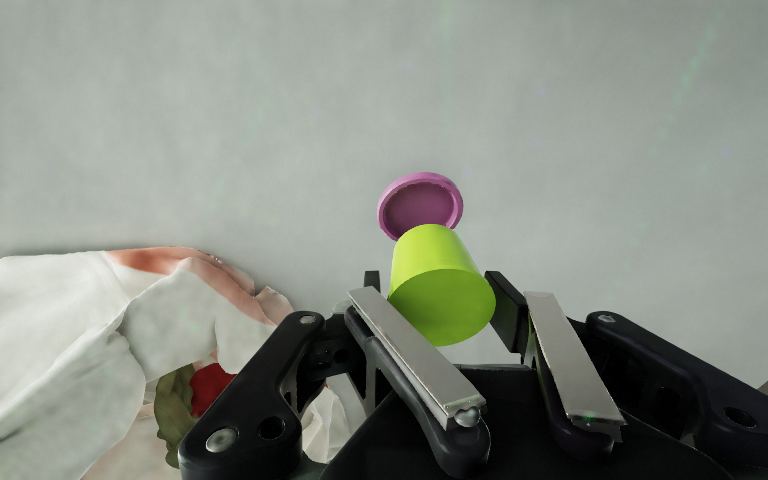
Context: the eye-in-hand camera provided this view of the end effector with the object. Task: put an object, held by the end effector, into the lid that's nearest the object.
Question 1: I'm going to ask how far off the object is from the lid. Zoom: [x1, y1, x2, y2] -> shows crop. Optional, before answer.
[330, 120, 550, 340]
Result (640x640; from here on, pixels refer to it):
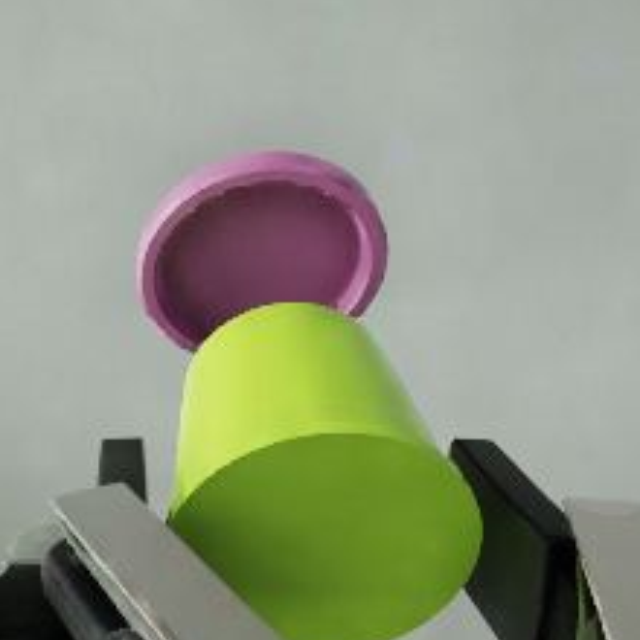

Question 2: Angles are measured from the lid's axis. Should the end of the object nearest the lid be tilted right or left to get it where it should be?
right

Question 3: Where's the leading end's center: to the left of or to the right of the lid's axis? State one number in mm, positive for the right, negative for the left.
0.3

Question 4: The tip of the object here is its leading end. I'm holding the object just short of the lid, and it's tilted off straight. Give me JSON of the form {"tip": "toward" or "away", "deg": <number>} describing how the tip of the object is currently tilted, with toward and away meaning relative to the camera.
{"tip": "away", "deg": 7}

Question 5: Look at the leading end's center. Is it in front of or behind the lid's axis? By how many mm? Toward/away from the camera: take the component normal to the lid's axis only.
Behind, 9.4 mm

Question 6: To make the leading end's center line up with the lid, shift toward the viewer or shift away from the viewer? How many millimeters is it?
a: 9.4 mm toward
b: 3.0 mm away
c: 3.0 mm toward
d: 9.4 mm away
a
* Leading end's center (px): [284, 382]
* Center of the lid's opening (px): [261, 272]
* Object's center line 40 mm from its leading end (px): [325, 524]
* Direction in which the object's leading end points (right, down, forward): [-0.04, -0.51, 0.86]
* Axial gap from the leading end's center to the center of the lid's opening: 23.7 mm
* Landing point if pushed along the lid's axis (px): [270, 308]
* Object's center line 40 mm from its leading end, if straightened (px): [317, 546]
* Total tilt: 7°
